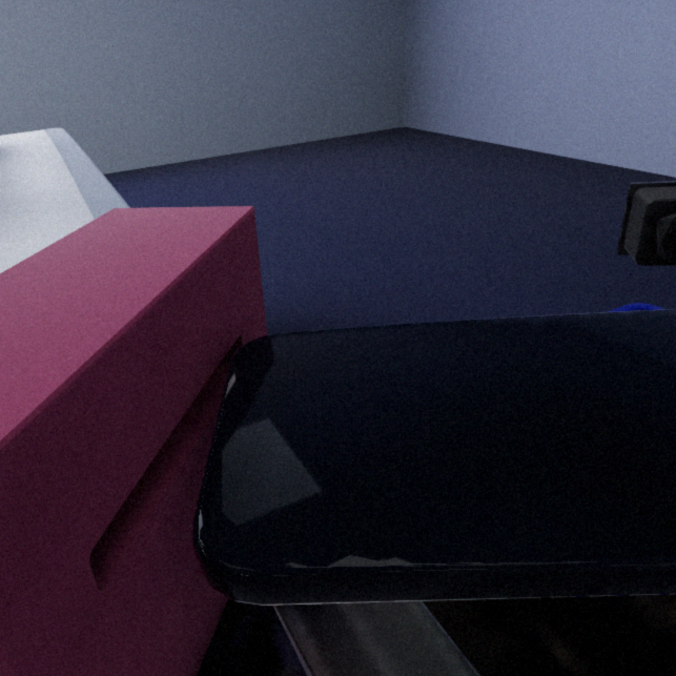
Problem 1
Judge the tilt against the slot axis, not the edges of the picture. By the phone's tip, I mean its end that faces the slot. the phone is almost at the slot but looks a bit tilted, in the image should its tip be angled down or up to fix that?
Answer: its tip should be angled up.
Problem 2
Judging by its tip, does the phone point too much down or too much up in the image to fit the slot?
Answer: down
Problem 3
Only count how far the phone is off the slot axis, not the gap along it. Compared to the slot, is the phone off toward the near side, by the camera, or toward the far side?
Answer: Toward the near side, 5.5 mm.
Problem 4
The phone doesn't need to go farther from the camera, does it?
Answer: Yes, it does.
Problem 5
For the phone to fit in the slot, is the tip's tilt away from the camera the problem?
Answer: No
